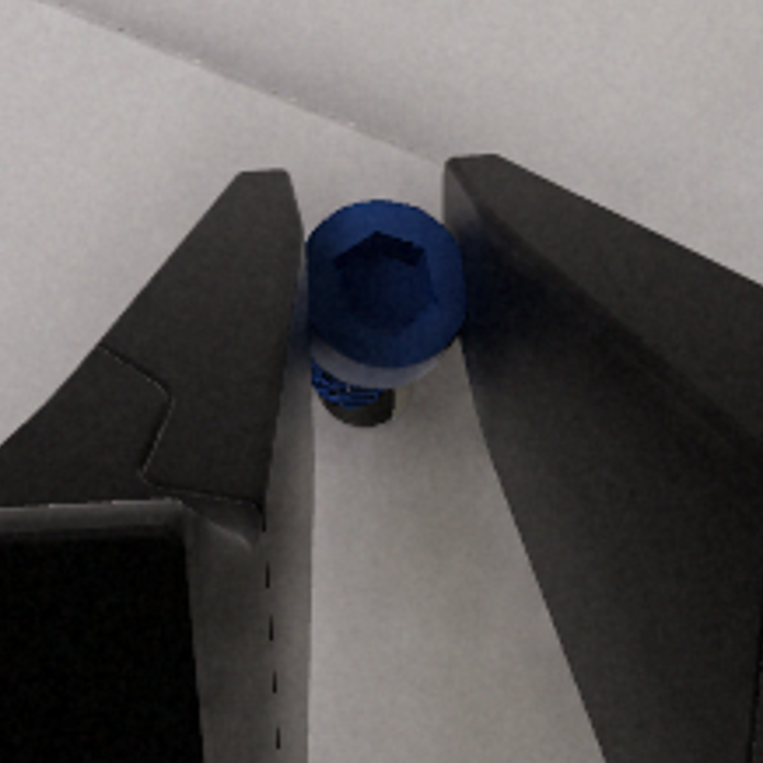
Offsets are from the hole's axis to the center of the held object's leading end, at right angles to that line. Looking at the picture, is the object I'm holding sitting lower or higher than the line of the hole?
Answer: higher
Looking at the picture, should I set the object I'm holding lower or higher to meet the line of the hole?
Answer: lower
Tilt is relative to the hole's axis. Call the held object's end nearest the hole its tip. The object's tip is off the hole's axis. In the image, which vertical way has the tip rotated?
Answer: Down
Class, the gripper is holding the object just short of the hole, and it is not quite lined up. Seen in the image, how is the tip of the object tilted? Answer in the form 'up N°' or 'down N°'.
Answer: down 3°
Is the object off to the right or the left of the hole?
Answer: It's off to the left.
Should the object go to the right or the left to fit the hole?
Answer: It should go to the right.
